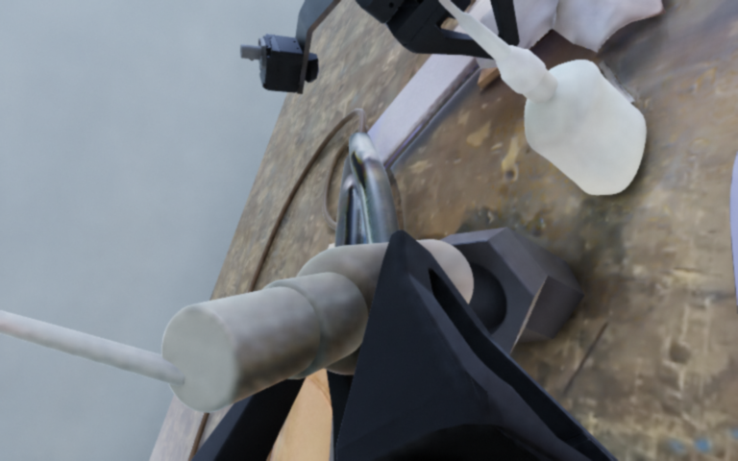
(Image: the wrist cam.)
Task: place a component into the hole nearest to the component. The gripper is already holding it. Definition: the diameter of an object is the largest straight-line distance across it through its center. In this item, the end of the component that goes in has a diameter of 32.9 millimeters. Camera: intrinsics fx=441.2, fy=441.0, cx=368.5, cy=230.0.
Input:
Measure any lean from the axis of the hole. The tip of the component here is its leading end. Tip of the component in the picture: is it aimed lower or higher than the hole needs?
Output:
lower
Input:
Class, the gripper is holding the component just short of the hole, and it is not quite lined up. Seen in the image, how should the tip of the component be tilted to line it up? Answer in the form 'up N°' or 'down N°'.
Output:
up 9°
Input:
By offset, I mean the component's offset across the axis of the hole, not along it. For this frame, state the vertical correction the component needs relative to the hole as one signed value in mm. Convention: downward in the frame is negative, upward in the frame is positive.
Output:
-10.0 mm
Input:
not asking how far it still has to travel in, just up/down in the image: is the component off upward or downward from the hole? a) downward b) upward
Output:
b
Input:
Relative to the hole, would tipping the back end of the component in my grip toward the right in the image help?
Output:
No
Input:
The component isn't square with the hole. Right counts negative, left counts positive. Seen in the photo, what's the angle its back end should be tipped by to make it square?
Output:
2°
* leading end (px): [433, 281]
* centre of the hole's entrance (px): [464, 300]
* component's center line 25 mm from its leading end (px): [409, 288]
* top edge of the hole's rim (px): [466, 260]
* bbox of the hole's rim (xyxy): [426, 260, 506, 340]
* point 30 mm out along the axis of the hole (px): [438, 325]
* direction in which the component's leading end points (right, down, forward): [0.45, 0.00, 0.89]
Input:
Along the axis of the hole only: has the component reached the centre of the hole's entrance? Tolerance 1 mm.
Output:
no
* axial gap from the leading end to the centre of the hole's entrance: 11.6 mm
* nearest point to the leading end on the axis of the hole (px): [455, 309]
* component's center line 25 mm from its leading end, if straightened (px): [406, 299]
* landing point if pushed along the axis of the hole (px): [443, 274]
